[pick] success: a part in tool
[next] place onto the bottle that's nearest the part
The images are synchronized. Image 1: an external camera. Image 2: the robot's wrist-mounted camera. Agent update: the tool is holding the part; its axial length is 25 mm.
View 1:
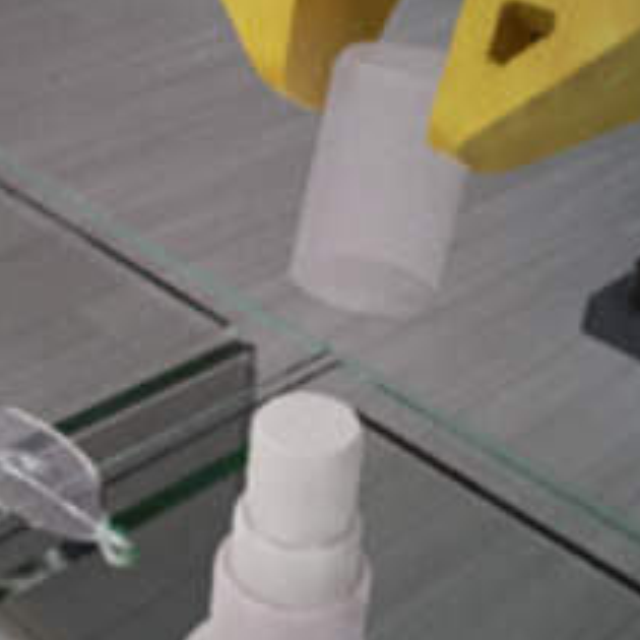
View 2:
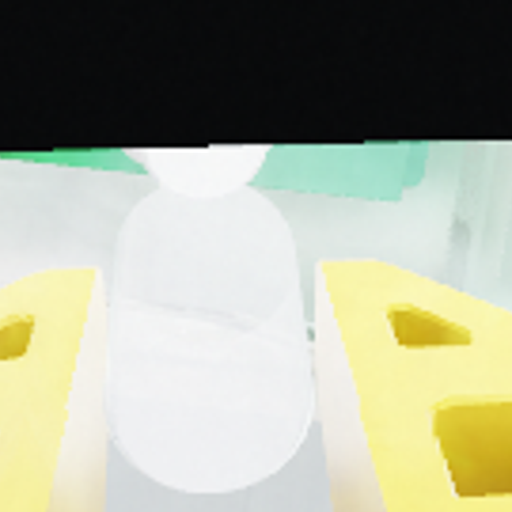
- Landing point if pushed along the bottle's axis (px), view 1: (347, 391)
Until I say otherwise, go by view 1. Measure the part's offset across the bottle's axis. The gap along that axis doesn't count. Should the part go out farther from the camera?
No
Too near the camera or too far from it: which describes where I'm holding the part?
Too far from it.
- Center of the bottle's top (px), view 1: (309, 421)
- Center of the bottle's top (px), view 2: (202, 141)
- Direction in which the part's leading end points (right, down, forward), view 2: [-0.03, -0.28, 0.96]
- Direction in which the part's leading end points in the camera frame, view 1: [-0.14, 0.89, 0.43]
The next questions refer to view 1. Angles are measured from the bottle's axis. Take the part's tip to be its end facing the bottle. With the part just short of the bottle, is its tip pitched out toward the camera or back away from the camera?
Out toward the camera
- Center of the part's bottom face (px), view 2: (204, 261)
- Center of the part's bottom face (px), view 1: (362, 282)
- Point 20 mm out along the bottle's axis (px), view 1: (328, 269)
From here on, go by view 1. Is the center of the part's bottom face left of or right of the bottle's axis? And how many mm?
Right, 4 mm
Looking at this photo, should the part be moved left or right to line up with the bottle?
It should be moved left.
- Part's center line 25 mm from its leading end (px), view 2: (208, 411)
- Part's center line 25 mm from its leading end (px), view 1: (413, 60)
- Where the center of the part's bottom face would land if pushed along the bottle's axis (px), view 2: (203, 218)
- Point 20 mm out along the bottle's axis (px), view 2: (204, 190)
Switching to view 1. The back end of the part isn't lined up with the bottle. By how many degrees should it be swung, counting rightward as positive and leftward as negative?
-5°
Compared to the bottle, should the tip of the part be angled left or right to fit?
Right.
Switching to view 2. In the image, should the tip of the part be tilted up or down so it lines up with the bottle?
down
